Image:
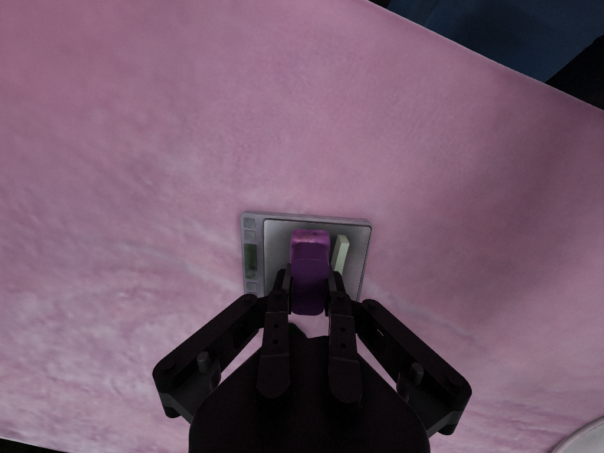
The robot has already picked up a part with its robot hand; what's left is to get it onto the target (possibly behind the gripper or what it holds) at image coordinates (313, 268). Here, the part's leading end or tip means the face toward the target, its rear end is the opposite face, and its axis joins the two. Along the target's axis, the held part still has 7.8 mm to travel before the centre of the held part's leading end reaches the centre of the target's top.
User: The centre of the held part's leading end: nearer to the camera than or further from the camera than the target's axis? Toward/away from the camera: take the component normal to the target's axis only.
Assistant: Nearer

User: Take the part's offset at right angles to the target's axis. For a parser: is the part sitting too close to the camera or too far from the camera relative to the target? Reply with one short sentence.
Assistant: It is too close to the camera.

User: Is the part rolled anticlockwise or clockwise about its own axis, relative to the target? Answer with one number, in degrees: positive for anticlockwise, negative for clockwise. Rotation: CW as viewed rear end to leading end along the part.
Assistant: 1

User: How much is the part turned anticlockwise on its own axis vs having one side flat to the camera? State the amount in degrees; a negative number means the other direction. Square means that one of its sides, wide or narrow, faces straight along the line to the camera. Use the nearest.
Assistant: -3

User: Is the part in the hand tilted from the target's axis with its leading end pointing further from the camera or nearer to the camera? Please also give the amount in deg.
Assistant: 9 degrees nearer

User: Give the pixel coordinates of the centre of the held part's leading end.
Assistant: (309, 257)

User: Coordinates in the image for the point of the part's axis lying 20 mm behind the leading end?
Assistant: (309, 272)

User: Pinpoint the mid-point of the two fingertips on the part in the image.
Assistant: (308, 277)

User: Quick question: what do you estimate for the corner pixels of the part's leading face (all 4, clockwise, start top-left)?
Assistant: (292, 228), (329, 229), (323, 283), (291, 281)

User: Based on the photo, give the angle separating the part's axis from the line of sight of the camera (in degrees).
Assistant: 38

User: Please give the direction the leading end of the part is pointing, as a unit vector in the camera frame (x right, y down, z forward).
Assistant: [0.03, -0.49, 0.87]

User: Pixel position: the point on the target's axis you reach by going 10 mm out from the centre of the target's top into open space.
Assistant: (314, 274)

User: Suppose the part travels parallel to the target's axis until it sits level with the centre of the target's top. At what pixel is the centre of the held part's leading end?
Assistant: (308, 253)

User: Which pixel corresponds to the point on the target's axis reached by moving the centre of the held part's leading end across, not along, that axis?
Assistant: (314, 272)

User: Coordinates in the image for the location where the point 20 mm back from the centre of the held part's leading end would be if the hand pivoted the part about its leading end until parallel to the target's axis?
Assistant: (309, 269)
